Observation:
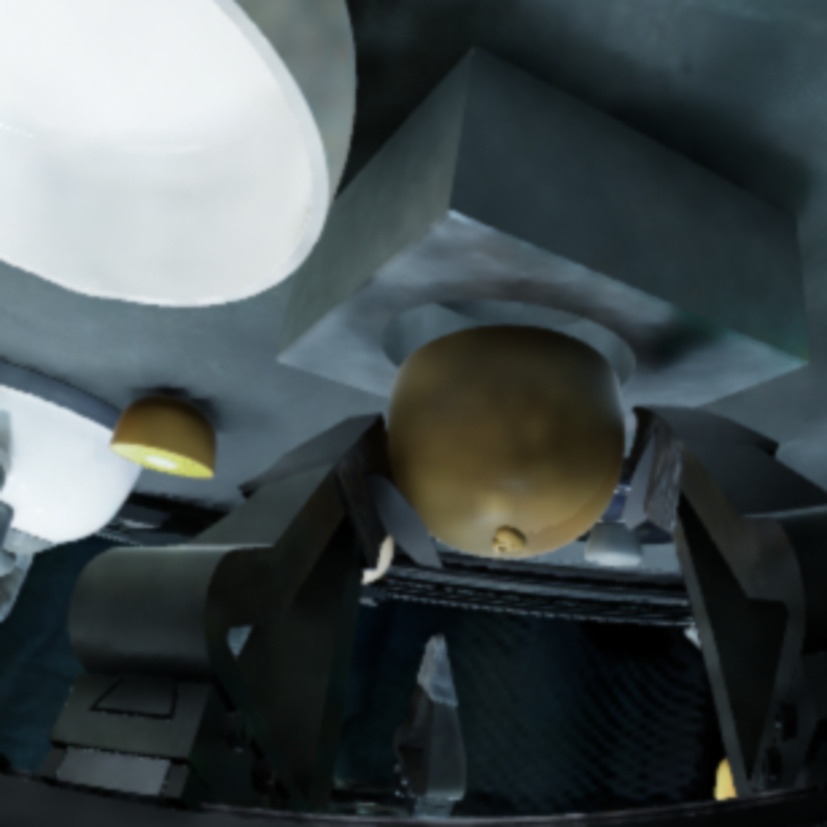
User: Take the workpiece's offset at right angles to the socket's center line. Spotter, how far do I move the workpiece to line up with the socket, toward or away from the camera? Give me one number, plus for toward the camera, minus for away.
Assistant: +2.8 mm

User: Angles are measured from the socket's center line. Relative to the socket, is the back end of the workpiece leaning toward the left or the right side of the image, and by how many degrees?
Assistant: Toward the right side, 7 degrees

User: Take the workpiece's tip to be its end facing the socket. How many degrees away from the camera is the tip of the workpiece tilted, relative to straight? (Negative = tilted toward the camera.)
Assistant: 17°

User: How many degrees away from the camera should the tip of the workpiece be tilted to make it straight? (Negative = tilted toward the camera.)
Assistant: -17°

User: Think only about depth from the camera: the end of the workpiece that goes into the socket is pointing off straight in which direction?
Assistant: Away from the camera
